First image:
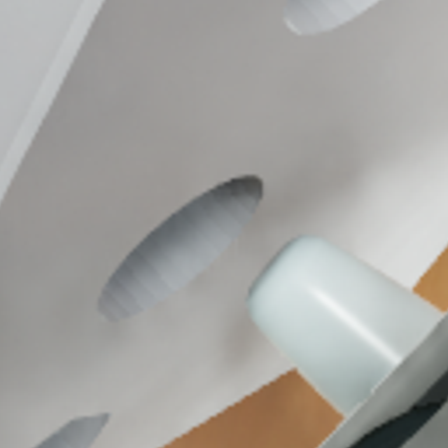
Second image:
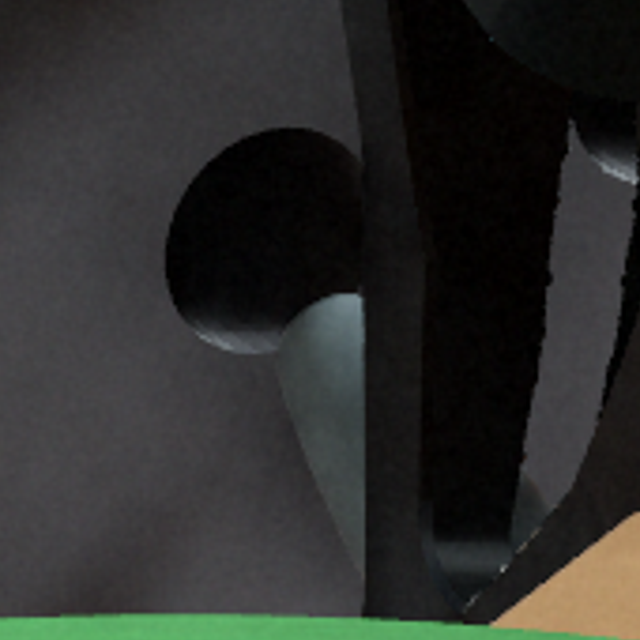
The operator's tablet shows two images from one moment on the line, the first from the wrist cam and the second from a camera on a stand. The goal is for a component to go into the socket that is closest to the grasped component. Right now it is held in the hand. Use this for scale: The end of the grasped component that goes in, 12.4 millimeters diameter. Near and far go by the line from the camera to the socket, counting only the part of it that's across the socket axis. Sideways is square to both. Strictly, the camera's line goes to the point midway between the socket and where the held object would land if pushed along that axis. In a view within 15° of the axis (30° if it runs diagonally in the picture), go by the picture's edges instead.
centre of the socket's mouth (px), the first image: (182, 249)
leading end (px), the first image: (269, 264)
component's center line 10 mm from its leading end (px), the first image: (375, 350)
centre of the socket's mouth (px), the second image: (272, 241)
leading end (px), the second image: (324, 330)
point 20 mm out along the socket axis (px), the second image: (425, 351)
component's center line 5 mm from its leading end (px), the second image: (357, 382)
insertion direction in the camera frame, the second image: [-0.41, -0.34, 0.84]
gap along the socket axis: 4.0 mm
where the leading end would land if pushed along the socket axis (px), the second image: (295, 308)
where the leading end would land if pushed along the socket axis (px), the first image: (232, 223)

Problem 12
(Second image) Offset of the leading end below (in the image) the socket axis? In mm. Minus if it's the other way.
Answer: 2.5

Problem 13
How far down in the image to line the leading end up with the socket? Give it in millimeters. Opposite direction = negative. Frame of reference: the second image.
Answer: -2.5

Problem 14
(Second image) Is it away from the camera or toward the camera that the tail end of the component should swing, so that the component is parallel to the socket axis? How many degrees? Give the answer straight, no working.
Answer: toward, 12°

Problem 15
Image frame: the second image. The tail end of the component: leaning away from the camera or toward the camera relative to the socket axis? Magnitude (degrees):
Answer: away, 12°

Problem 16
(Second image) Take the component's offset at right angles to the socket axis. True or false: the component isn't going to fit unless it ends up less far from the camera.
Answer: True
